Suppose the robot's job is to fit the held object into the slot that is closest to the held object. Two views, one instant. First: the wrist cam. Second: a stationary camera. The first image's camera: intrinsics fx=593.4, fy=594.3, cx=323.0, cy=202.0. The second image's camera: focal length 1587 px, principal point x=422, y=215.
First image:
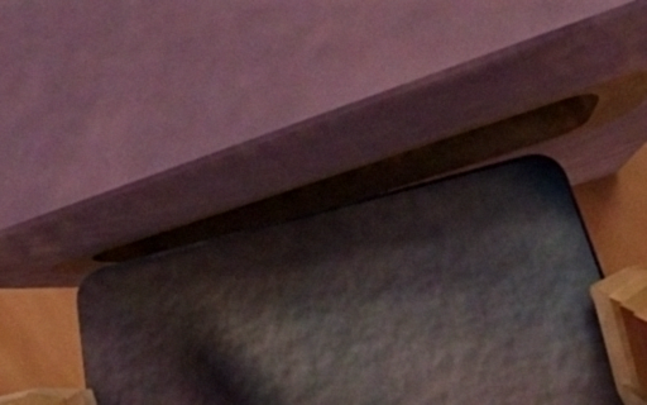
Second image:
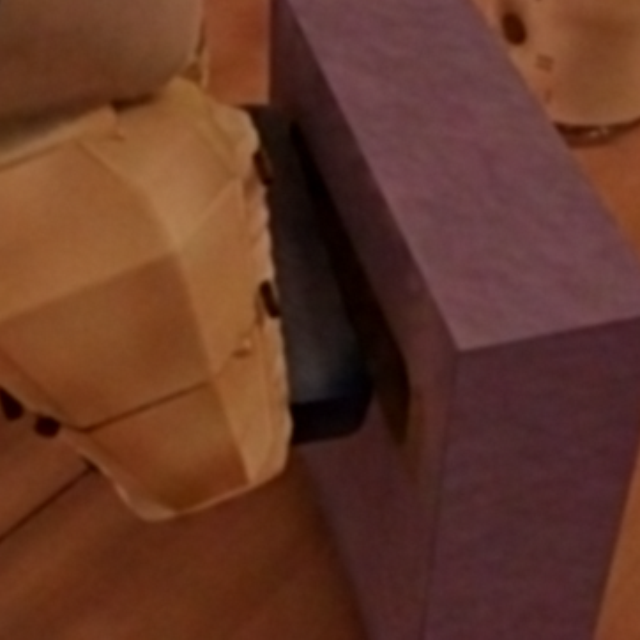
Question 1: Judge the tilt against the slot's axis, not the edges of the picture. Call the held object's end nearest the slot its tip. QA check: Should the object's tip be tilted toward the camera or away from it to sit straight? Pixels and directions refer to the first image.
The tip should be tilted 4° toward the camera.
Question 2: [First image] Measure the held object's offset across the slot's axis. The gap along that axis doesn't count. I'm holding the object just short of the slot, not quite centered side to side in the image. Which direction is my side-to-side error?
Leftward.
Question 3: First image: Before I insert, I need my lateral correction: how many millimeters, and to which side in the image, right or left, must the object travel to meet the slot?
4 mm, right
